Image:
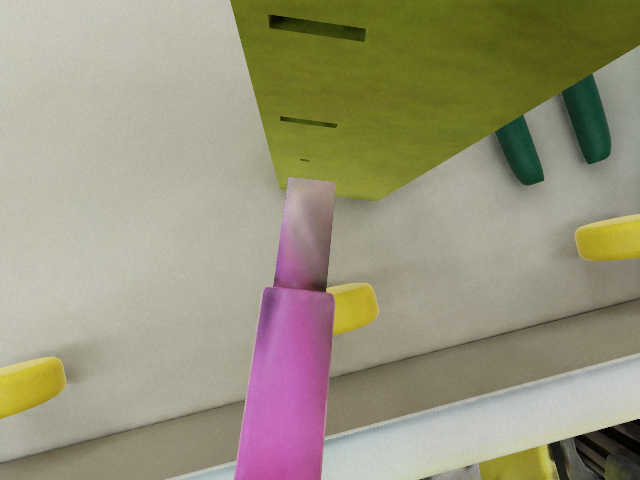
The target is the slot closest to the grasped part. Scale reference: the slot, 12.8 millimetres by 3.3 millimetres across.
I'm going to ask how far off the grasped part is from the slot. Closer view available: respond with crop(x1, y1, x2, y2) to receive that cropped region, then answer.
crop(160, 70, 500, 410)
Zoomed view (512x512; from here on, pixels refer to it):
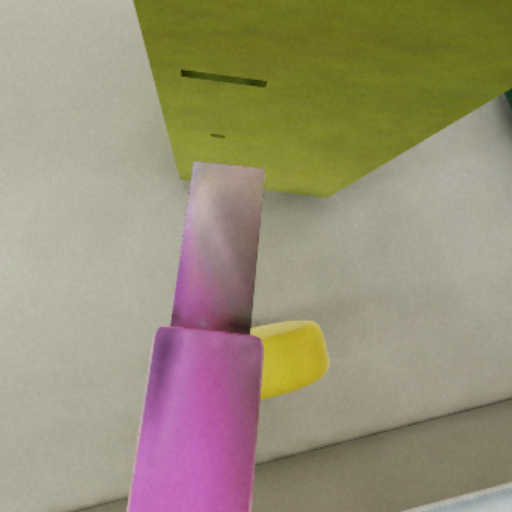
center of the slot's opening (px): (223, 78)
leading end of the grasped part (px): (229, 166)
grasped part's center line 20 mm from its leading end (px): (215, 289)
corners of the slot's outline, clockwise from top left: (180, 69), (267, 81), (265, 87), (181, 76)
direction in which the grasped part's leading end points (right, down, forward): [0.09, -0.92, 0.38]
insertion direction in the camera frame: [0.12, -0.99, 0.03]
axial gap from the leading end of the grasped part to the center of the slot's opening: 12.5 mm
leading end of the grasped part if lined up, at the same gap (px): (213, 161)
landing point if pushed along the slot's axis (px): (238, 86)
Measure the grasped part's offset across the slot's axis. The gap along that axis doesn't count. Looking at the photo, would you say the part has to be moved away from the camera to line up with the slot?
No
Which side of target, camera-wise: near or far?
Far.
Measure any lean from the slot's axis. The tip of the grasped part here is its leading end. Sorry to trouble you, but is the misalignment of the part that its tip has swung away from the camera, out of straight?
Yes
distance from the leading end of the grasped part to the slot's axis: 3.7 mm
